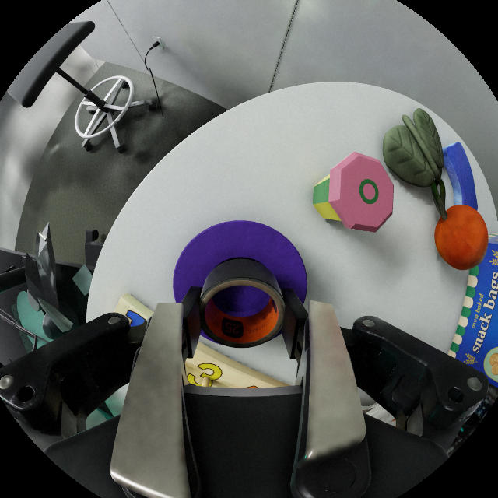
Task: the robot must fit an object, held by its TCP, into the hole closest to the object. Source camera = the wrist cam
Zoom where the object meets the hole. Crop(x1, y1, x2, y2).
crop(170, 220, 310, 360)
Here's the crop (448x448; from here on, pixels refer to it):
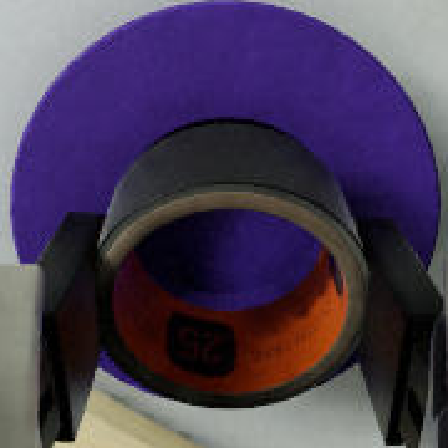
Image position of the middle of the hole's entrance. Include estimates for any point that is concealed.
(226, 227)
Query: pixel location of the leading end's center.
(227, 233)
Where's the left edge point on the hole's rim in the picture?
(113, 231)
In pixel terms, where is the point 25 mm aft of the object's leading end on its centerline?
(227, 308)
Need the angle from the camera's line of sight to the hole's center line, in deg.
20 degrees
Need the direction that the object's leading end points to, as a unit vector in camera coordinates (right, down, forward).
[-0.04, -0.29, 0.96]
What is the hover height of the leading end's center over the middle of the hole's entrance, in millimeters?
10 mm
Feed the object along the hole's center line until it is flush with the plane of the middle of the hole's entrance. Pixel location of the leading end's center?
(226, 216)
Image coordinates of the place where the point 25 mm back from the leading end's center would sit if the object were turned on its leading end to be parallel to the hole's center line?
(231, 289)
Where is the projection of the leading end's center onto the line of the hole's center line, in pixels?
(227, 244)
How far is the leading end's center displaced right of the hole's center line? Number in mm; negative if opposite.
0
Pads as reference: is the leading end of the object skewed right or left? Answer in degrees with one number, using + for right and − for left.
0
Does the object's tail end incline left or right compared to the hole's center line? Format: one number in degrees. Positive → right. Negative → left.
-2
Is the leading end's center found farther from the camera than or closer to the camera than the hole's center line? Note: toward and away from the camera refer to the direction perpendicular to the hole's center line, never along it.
Closer
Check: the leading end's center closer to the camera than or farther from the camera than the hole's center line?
Closer
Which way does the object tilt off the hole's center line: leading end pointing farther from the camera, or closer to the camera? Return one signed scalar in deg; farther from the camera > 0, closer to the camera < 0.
-8
